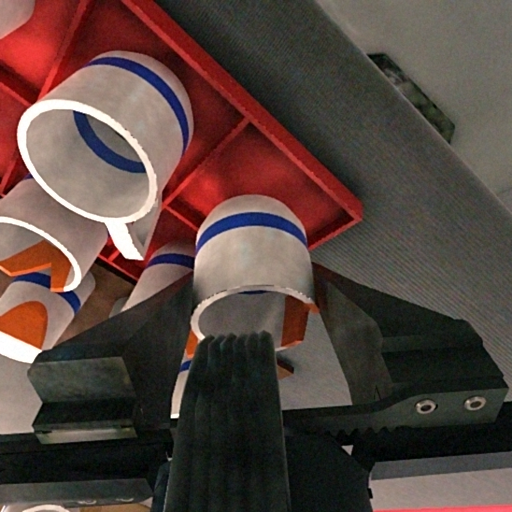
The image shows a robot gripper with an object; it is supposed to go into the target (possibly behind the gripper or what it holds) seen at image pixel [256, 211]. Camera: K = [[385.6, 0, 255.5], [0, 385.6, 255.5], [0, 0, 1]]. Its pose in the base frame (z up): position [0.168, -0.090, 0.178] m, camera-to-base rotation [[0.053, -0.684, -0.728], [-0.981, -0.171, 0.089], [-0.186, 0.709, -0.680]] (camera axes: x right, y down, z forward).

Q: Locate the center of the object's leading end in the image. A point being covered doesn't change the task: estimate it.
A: (250, 229)
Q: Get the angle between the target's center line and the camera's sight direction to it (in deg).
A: 41°
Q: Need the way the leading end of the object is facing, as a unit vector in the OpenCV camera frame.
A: [-0.05, -0.75, 0.66]
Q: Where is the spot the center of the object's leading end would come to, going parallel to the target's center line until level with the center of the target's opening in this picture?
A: (255, 212)
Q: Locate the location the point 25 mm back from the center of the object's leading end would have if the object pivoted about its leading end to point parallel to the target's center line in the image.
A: (240, 263)
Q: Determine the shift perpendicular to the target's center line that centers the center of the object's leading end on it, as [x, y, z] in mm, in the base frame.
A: [0.5, -0.7, 0.0]
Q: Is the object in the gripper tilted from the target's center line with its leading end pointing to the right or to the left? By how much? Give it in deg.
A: Left, 14°
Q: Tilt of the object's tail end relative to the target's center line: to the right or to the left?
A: Right
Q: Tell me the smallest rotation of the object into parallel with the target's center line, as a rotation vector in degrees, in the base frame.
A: [-14, 2, 0]
